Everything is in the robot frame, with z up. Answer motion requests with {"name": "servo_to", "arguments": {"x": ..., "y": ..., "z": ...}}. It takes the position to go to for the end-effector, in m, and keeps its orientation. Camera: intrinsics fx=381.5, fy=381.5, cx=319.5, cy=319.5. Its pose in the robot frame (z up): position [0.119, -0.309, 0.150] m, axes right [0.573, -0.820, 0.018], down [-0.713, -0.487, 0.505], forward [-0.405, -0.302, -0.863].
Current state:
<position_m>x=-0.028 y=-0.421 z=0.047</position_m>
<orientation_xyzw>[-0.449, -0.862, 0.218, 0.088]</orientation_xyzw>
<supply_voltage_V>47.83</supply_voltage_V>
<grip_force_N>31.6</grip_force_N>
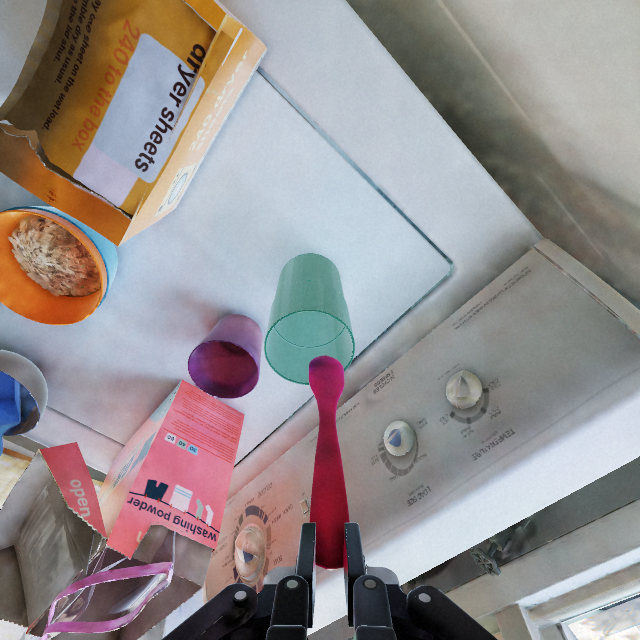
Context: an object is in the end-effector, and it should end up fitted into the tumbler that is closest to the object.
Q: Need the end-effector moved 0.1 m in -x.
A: {"name": "servo_to", "arguments": {"x": -0.128, "y": -0.421, "z": 0.047}}
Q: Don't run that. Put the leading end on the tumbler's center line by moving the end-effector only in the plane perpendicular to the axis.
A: {"name": "servo_to", "arguments": {"x": -0.036, "y": -0.410, "z": 0.047}}
